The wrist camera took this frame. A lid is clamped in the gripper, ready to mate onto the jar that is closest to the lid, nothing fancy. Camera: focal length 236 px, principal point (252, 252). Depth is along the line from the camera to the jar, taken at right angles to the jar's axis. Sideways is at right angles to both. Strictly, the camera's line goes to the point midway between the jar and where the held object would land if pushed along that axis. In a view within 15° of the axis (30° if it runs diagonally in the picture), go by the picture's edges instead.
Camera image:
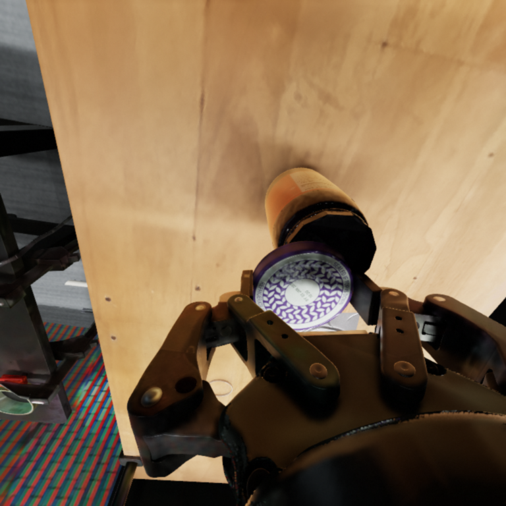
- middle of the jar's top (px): (330, 256)
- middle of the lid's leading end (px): (299, 284)
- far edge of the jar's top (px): (342, 288)
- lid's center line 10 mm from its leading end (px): (302, 294)
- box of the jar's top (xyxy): [285, 214, 376, 291]
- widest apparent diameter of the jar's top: 93 px
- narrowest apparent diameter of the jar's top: 74 px
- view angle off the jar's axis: 35°
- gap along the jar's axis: 7.0 mm
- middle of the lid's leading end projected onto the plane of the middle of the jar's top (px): (297, 278)
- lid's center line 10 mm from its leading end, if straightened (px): (302, 294)

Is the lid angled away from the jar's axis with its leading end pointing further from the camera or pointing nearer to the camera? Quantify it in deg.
nearer, 1°

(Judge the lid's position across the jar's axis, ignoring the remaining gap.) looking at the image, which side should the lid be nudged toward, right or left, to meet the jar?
right

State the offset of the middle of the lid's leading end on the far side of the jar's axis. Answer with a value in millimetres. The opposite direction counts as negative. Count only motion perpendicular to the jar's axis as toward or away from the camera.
+7.5

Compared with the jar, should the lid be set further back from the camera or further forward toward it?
Further forward
